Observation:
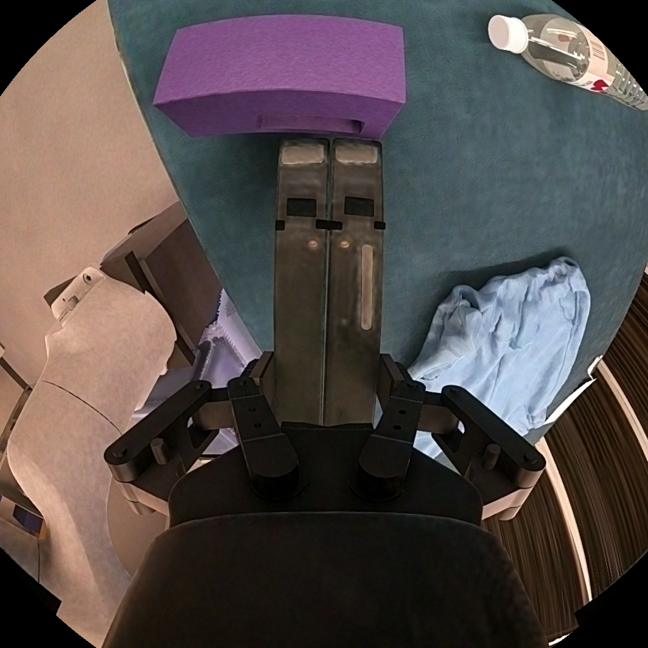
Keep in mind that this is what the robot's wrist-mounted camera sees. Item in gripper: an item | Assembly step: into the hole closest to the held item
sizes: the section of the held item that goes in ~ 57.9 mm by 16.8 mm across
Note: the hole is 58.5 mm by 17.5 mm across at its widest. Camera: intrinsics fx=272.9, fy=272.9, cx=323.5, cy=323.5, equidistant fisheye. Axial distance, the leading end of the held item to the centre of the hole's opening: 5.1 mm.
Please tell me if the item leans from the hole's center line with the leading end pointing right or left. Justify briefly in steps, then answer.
Leading end at (331, 142)
50 mm back along its center line: (328, 221)
If it were straight, that would be at (325, 223)
The difference has a component of 2.4 px right
At about 1.8 px/mm, that's 2.4 / 1.8 = 1.3 mm
Its tail end leans asin(1.3 / 50) = 1° that way, so its leading end points left
So: left

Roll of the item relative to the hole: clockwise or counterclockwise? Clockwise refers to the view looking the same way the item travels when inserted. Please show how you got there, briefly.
Across its leading end, its midline runs from (282, 142) to (379, 145)
Matched to the hole, that would run from (282, 141) to (378, 147)
So it's rolled about 4° counterclockwise
So: counterclockwise

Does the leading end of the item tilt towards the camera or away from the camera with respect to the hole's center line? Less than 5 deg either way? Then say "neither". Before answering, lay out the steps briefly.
If it were straight, the item would be seen about 67° from end-on
It's seen about 60° from end-on
Its tail end leans 67 - 60 = 7° towards the camera, so its leading end points away from the camera
So: away

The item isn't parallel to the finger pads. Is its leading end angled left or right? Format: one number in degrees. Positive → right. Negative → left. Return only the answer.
1

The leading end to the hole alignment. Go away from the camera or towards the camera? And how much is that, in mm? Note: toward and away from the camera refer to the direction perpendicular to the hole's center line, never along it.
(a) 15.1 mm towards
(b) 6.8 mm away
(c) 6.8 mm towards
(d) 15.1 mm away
a

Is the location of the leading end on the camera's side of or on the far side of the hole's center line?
far side
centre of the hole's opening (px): (308, 122)
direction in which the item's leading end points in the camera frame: [0.03, -0.99, -0.15]
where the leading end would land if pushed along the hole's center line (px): (331, 135)
